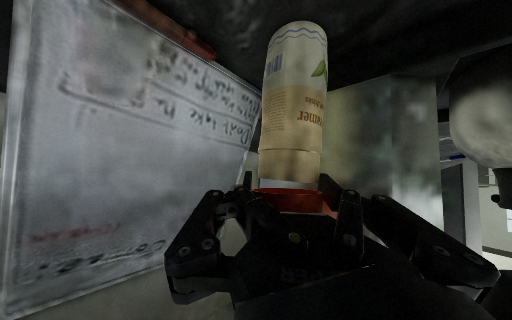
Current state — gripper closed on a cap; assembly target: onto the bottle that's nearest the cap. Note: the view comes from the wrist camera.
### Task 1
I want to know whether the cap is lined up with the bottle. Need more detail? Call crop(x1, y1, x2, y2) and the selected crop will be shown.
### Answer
crop(220, 130, 340, 250)
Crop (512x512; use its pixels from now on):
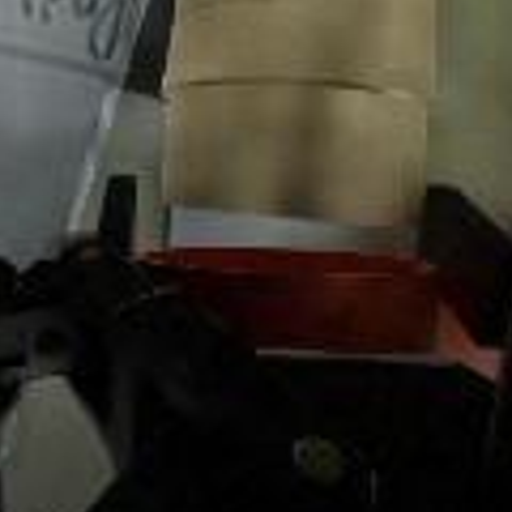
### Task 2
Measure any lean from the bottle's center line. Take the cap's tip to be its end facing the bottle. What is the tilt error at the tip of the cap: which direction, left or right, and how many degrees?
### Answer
Left, 4°
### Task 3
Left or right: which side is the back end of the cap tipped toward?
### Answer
Right
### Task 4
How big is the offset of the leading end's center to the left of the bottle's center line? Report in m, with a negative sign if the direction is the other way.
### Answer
0.0004
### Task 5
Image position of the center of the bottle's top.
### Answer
(283, 214)
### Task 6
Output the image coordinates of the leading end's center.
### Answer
(279, 257)
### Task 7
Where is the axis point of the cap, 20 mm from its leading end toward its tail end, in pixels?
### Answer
(279, 339)
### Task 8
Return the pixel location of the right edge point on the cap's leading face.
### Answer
(439, 264)
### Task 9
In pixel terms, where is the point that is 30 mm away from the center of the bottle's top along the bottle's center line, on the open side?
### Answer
(276, 326)
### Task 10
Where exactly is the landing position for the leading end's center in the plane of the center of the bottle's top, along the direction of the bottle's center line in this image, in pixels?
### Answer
(282, 215)
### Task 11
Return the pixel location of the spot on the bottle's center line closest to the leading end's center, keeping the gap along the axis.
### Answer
(281, 253)
